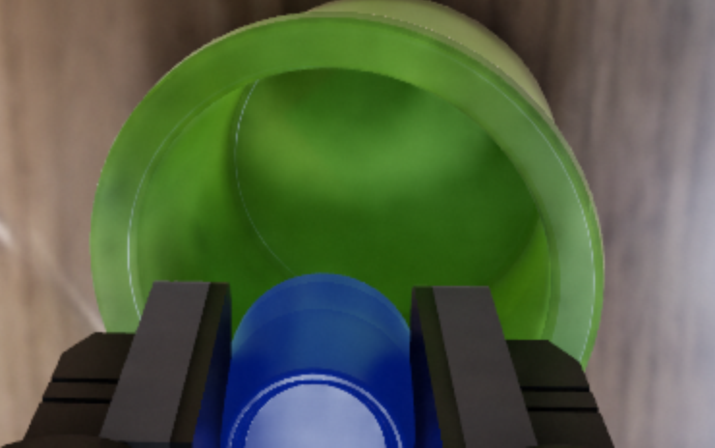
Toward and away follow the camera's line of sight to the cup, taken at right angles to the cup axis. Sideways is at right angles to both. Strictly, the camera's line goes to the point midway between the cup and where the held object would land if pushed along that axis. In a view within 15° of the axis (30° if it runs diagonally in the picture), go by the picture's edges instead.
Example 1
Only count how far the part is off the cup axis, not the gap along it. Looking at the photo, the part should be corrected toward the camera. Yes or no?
Yes
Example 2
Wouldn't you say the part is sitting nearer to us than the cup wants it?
No
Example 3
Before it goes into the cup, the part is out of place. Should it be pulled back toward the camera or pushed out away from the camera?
Pulled back
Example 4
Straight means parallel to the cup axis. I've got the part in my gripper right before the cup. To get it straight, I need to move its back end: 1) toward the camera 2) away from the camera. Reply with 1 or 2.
2
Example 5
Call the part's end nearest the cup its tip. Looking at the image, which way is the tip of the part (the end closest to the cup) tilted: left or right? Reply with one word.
left
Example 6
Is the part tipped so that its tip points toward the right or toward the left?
Its tip points toward the left.
